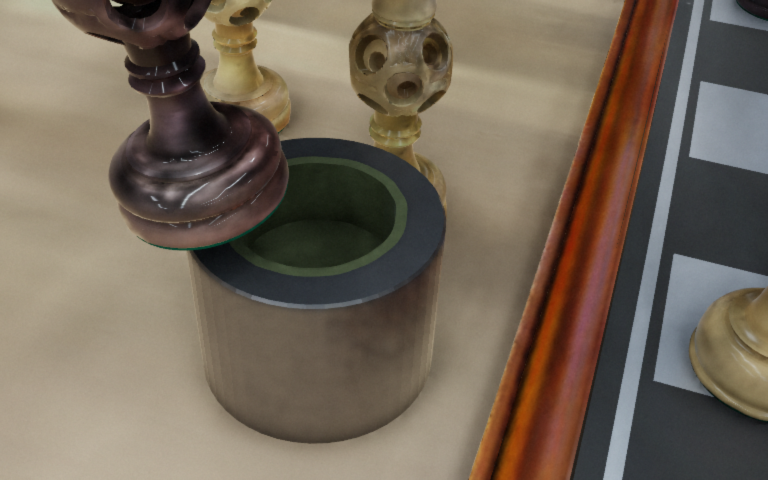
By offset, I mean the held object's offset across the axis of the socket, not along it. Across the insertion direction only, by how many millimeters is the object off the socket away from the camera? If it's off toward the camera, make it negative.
-6 mm
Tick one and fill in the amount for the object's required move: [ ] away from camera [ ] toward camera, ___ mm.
Away from camera, 6 mm
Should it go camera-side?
No.
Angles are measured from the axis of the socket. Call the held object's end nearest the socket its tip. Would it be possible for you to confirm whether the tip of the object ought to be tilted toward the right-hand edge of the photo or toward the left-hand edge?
It ought to be tilted toward the left-hand edge.
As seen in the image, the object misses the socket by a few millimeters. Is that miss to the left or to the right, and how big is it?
To the left, 20 mm
